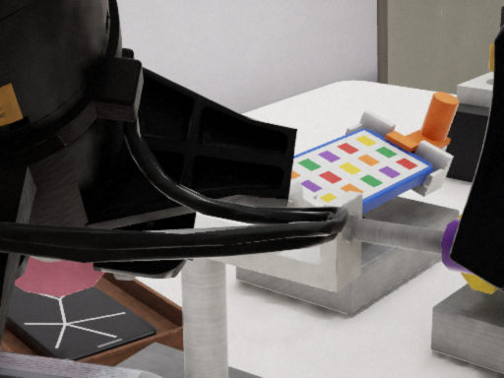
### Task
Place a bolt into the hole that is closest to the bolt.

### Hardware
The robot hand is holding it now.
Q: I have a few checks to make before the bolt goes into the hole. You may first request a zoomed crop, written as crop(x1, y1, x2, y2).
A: crop(340, 170, 460, 290)
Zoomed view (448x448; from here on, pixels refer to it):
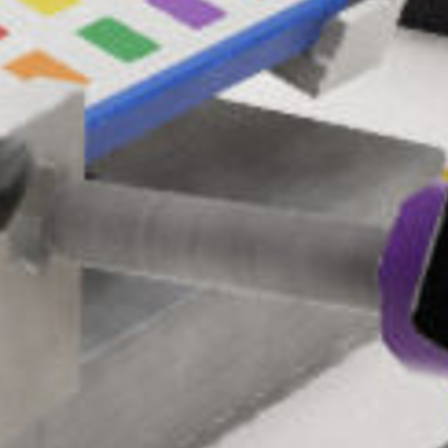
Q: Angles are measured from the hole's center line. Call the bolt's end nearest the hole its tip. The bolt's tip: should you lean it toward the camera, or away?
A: toward
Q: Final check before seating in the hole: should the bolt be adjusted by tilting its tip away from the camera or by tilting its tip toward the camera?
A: It should be adjusted by tilting its tip 5° toward the camera.
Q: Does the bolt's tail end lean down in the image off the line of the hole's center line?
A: no
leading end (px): (55, 218)
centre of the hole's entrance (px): (38, 211)
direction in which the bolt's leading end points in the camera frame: [-0.78, -0.11, 0.61]
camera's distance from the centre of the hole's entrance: 36.1 cm
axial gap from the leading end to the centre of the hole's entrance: 1.9 mm
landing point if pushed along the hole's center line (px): (37, 214)
